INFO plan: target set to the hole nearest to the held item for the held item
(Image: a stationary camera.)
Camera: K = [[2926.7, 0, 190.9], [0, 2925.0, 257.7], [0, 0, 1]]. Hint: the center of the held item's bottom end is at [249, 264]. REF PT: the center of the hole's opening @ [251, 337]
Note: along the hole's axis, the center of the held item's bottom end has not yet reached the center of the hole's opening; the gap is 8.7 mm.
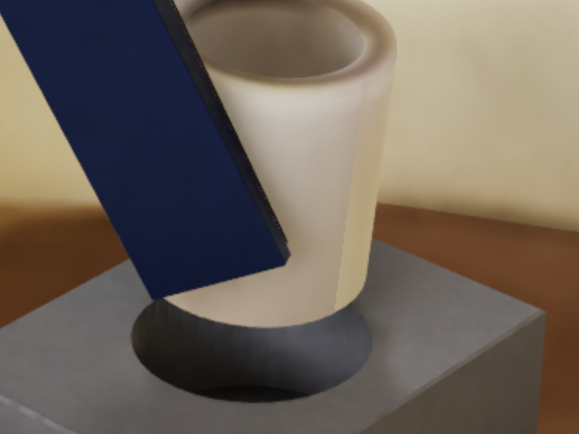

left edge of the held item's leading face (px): [133, 254]
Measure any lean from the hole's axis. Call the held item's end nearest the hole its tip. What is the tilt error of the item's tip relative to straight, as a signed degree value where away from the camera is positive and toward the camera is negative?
+2°
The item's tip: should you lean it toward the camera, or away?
toward
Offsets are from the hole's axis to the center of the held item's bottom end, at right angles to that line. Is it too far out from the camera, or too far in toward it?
Too far out from the camera, 10.8 mm.
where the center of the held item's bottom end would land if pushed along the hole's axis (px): [249, 306]
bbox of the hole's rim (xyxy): [131, 276, 372, 402]
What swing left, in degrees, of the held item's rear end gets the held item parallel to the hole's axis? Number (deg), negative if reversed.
4
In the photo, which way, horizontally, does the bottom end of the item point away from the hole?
Left
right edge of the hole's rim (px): [373, 340]
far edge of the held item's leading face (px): [251, 204]
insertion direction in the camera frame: [-0.01, 0.87, 0.50]
